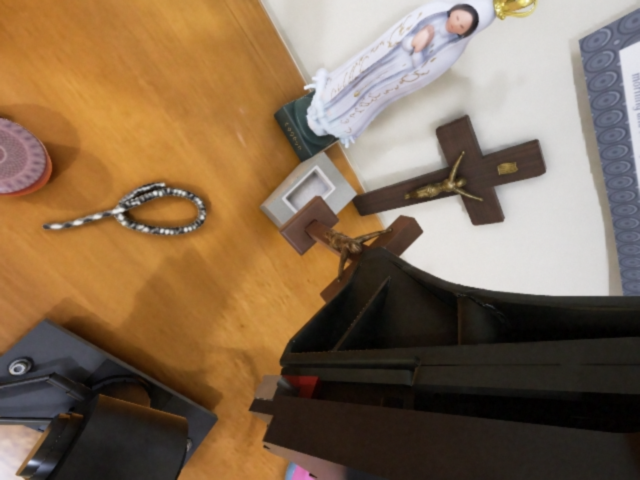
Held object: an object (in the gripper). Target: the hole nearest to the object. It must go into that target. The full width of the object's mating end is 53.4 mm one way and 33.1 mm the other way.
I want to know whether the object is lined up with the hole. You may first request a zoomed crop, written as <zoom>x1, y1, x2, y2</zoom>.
<zoom>210, 140, 390, 320</zoom>
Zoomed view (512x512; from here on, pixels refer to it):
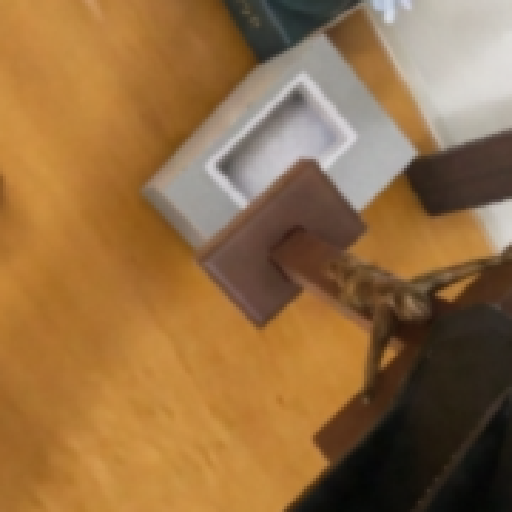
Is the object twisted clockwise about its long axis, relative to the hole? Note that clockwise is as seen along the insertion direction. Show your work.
Across its leading end, its midline runs from (221,291) to (330,191)
Matched to the hole, that would run from (223,293) to (328,188)
So it's rolled about 2° clockwise
So: Yes
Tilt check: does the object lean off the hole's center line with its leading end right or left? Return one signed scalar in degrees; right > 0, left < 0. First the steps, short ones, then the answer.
Leading end at (276,240)
50 mm back along its center line: (320,261)
If it were straight, that would be at (319,264)
The difference has a component of 0.7 px right
At about 3.21 px/mm, that's 0.7 / 3.21 = 0.2 mm
Its back end leans asin(0.2 / 50) = 0° that way
So: 0
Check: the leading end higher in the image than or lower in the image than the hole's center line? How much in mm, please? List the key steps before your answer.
Leading end at (276,240), hole at (283,151)
Gap along the axis ≈ 81.5 mm
Pushed straight in, it lands at (230,215)
Its miss has a component of 62.7 px down in the image
Scale that way ≈ 2.2 px/mm
Offset = 62.7 / 2.2 = 28.5 mm
So: Lower, 28.5 mm
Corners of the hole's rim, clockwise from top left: (213,164), (301,80), (349,138), (265,220)
